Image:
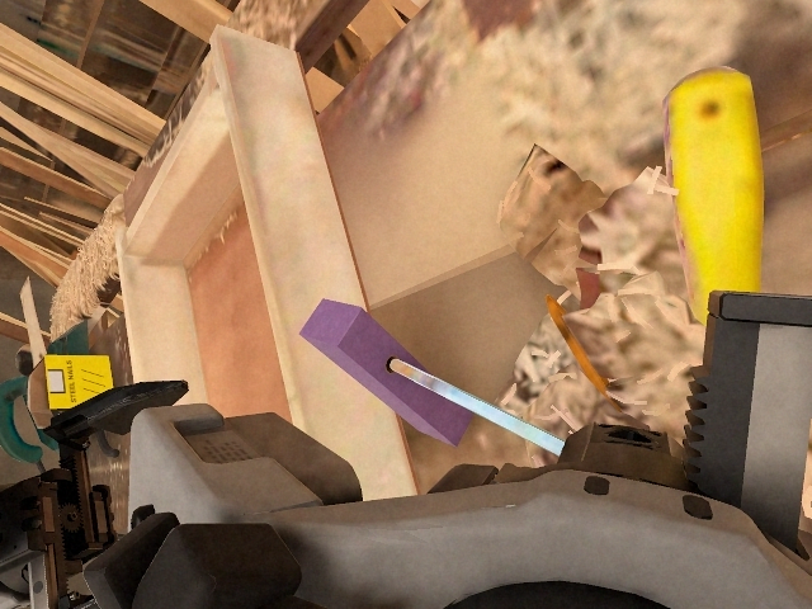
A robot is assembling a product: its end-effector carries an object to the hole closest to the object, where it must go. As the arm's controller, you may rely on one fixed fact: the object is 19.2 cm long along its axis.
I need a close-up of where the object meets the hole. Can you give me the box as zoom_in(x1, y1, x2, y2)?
zoom_in(340, 280, 470, 410)
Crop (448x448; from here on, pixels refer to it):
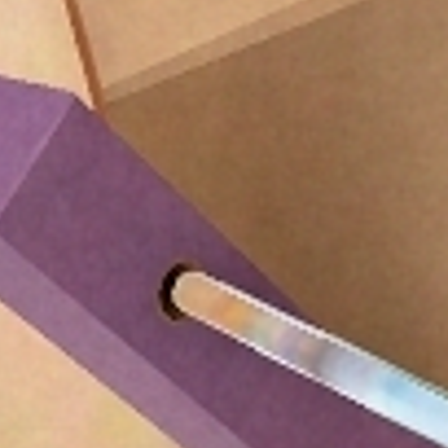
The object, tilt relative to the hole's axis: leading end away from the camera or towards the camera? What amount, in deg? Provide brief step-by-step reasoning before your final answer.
If it were straight, the object would be seen about 43° from end-on
It's seen about 26° from end-on
Its tail end leans 43 - 26 = 17° towards the camera, so its leading end points away from the camera
So: away, 17°
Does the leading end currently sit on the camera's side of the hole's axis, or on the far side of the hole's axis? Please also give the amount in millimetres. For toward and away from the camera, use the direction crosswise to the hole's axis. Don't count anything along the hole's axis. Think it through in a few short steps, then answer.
Leading end at (187, 289), hole at (181, 290)
Gap along the axis ≈ 1.0 mm
Pushed straight in, it lands at (183, 288)
Its miss has a component of 0.8 px away from the camera
Scale that way ≈ 4.62 px/mm
Offset = 0.8 / 4.62 = 0.2 mm
So: far side, 0.2 mm
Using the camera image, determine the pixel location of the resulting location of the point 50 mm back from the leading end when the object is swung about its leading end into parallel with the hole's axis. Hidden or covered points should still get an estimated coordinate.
(424, 366)
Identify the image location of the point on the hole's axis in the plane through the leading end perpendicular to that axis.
(185, 292)
